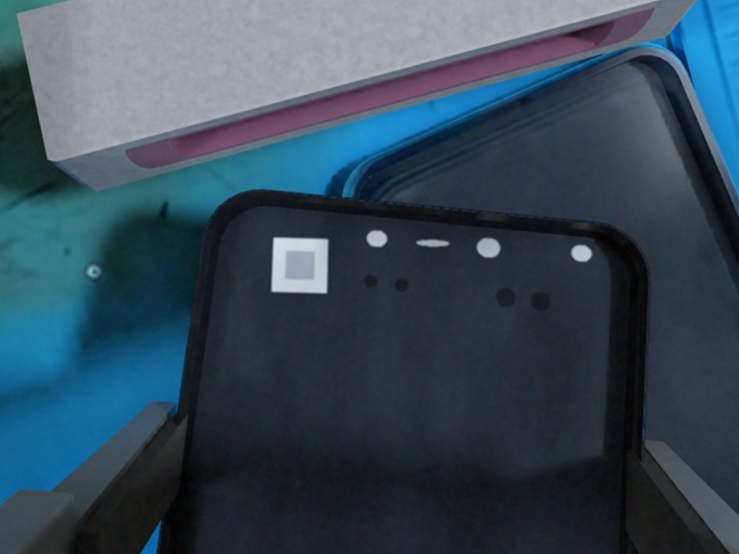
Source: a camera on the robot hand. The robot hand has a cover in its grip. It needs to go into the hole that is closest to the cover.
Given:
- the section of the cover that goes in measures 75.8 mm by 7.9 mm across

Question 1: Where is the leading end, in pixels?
(430, 207)

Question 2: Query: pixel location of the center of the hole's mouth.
(395, 90)

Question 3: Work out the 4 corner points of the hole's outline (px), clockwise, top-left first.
(165, 141), (618, 19), (601, 45), (180, 159)

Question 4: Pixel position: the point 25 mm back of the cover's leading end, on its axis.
(416, 353)

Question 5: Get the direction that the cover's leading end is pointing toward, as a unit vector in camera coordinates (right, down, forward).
[0.10, -0.98, 0.20]

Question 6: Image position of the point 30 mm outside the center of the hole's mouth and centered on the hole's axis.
(446, 255)

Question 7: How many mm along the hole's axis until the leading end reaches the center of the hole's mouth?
20.7 mm

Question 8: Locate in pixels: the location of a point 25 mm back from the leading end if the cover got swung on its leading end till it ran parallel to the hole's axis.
(473, 347)

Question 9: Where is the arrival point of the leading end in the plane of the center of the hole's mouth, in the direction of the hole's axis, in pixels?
(396, 97)

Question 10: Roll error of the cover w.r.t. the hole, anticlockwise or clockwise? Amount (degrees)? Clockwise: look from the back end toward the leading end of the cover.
1° anticlockwise

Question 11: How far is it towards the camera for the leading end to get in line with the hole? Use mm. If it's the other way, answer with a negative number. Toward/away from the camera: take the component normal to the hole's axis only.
+3.7

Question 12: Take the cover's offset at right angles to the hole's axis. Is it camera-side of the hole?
No.

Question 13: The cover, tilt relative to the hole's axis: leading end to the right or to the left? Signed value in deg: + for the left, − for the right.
-22

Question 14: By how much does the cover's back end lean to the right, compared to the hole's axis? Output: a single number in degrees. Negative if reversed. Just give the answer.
-22

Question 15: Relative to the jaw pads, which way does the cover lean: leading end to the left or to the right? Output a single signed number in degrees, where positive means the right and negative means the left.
+1
